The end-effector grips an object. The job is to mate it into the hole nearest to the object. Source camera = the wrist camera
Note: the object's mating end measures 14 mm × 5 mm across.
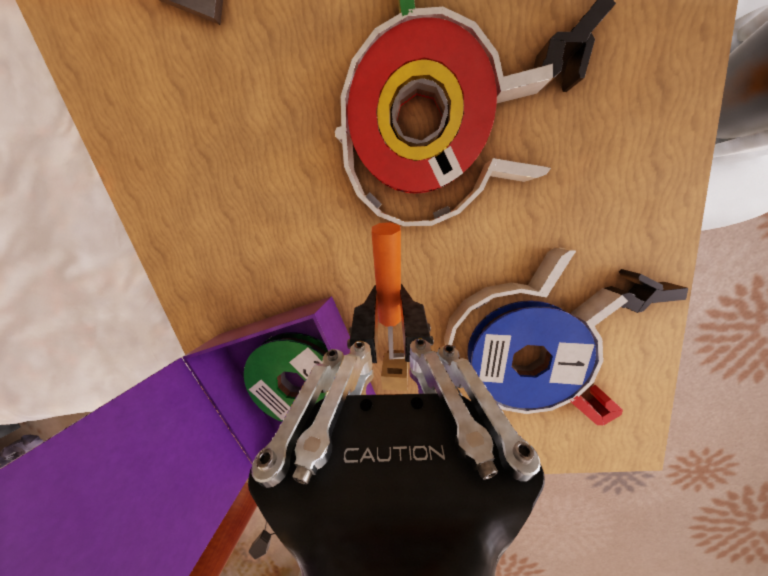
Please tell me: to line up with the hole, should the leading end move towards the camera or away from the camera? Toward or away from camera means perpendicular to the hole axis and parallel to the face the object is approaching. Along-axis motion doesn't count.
away
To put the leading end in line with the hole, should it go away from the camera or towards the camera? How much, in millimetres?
3 mm away
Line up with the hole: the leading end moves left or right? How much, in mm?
3 mm left
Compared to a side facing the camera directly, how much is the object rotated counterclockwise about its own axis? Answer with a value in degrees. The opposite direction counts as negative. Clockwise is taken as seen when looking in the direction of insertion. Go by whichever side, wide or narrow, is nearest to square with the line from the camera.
3.1
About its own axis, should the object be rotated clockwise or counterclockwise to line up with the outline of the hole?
clockwise
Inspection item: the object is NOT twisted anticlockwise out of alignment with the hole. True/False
False
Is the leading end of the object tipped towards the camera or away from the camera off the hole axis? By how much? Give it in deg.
2.3° away
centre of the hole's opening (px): (394, 371)
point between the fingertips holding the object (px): (388, 286)
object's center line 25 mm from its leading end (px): (396, 339)
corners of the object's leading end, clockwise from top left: (389, 354), (404, 354), (404, 358), (389, 359)
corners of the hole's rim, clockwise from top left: (387, 367), (402, 368), (402, 374), (386, 373)
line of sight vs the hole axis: 34.6°
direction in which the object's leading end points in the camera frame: [0.05, 0.79, 0.62]
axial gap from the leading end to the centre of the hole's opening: 26 mm
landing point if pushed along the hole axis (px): (397, 373)
